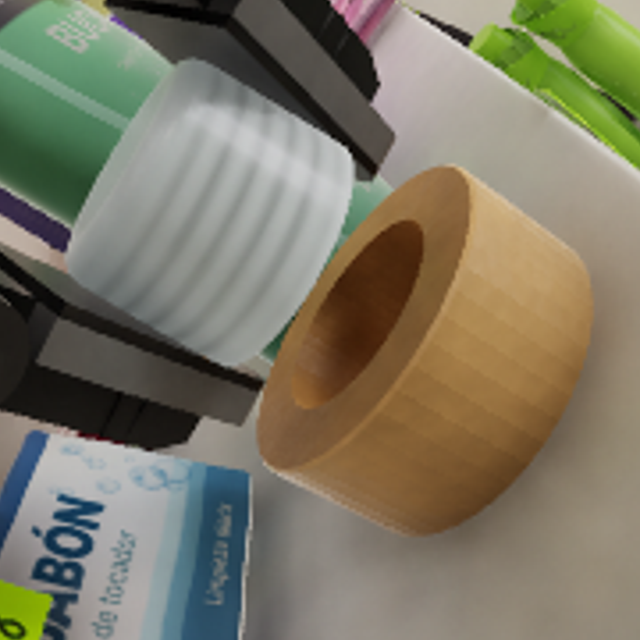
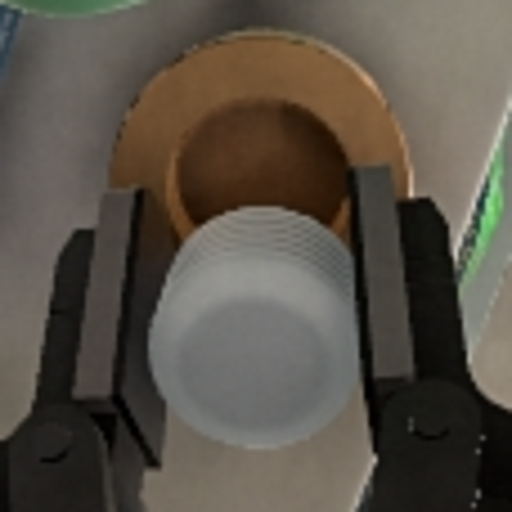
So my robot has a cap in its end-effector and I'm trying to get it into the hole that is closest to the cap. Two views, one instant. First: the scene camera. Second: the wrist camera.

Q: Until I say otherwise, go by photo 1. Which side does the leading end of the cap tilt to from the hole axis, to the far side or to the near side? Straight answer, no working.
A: far side

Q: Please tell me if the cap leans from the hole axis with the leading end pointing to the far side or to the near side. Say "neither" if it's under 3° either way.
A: far side

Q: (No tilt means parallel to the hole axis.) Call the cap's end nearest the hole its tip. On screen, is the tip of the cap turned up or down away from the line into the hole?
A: up

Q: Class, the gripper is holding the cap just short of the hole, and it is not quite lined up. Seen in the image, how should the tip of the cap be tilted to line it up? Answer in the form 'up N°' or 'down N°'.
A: down 2.7°

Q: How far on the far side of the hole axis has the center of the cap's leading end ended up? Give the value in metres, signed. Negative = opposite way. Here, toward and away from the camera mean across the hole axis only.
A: -0.0137
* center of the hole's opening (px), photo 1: (354,311)
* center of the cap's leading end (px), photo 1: (279,254)
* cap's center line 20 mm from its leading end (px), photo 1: (136,171)
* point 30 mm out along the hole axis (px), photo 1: (176,198)
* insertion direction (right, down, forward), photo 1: [0.82, 0.55, 0.17]
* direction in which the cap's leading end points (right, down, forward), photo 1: [0.82, 0.50, 0.28]
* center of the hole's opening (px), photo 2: (259,189)
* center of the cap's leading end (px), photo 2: (264,298)
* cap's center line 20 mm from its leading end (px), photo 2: (252,356)
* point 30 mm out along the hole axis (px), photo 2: (249,232)
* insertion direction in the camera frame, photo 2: [0.02, -0.16, 0.99]
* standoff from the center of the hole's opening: 0.0170 m
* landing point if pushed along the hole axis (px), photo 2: (268,268)
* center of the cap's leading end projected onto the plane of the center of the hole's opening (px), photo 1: (389,324)

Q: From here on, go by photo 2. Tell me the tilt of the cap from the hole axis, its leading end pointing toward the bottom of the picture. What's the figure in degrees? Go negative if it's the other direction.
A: -6.0

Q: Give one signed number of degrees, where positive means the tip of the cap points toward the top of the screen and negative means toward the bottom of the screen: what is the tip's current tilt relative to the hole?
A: 6.0
